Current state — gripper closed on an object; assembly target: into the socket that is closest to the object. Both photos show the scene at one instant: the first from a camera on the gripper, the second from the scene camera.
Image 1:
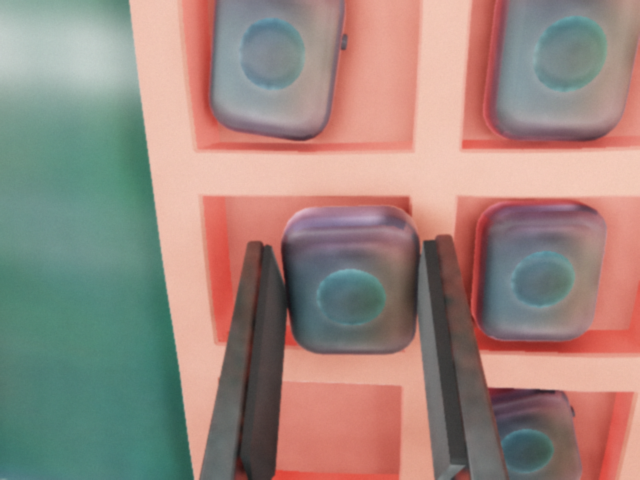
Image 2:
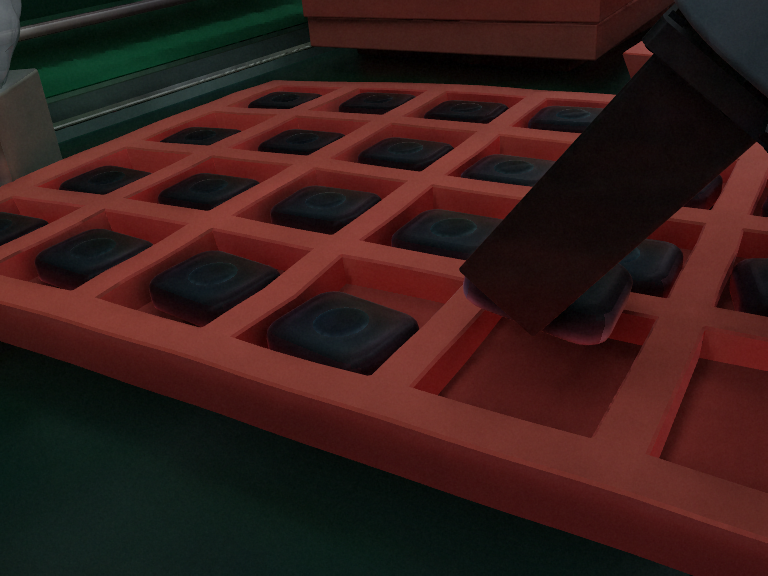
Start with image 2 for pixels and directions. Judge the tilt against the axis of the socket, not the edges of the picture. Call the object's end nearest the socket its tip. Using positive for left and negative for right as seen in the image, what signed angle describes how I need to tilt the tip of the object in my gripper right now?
-11°
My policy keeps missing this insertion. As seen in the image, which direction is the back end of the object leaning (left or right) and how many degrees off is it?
Right, 11 degrees
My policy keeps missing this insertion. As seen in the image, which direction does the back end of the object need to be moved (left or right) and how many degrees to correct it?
Left, 11 degrees
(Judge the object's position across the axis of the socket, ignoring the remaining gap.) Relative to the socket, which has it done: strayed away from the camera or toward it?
away
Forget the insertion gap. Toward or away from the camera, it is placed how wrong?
Too far away from the camera
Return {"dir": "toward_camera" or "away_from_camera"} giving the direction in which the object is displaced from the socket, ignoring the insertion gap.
{"dir": "away_from_camera"}
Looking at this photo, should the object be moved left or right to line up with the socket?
It should be moved left.
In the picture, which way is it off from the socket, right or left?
right
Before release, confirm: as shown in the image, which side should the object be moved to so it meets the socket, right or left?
Left
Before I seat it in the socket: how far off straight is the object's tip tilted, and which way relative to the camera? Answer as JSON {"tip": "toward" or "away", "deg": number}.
{"tip": "away", "deg": 4}
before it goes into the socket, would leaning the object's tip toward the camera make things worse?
no
